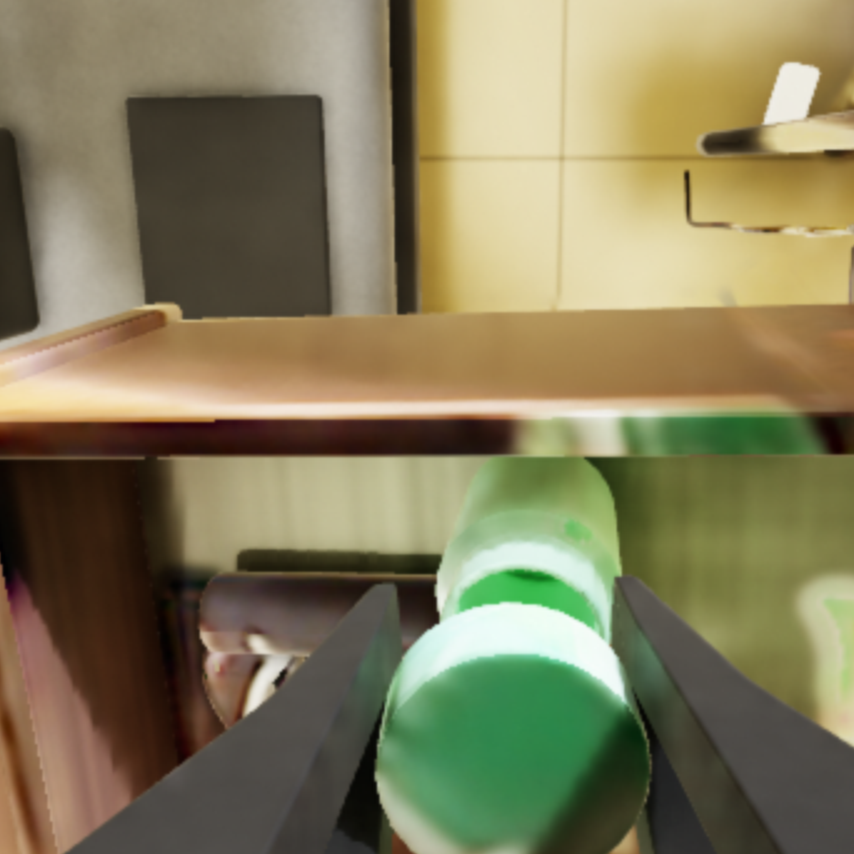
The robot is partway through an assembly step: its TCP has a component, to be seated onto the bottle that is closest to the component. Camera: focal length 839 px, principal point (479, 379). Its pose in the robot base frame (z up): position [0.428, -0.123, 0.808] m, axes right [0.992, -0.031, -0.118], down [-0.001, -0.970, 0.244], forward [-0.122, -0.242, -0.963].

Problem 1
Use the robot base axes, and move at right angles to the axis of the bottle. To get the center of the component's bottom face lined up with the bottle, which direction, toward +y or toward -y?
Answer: -y
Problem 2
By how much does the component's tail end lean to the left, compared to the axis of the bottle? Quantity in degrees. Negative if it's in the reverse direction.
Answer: -7
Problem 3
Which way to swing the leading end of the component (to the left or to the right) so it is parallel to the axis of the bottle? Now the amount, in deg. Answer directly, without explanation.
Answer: right, 7°
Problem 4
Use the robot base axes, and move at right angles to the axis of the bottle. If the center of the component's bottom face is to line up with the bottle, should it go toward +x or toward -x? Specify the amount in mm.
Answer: 0.0 mm
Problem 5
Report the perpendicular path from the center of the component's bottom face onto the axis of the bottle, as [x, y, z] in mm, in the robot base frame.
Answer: [0.0, -3.3, 0.0]
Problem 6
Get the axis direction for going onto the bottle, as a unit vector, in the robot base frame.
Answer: [0.00, 0.00, -1.00]
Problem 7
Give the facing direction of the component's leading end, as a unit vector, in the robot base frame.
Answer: [-0.12, -0.01, -0.99]
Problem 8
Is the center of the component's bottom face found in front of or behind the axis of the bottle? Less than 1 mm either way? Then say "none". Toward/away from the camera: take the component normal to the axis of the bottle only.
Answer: in front
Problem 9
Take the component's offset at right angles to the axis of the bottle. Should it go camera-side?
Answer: No.
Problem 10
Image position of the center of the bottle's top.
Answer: (522, 640)
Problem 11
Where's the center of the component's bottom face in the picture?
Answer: (509, 713)
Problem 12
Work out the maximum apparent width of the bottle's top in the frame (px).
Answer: 174 px
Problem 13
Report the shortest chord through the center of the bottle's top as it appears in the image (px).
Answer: 153 px
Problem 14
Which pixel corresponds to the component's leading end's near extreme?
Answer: (524, 600)
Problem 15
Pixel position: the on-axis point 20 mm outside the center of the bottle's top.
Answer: (511, 730)
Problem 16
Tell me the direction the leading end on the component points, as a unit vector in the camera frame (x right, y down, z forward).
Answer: [0.00, -0.23, 0.97]
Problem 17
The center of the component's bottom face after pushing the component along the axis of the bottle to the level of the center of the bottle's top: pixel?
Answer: (522, 620)
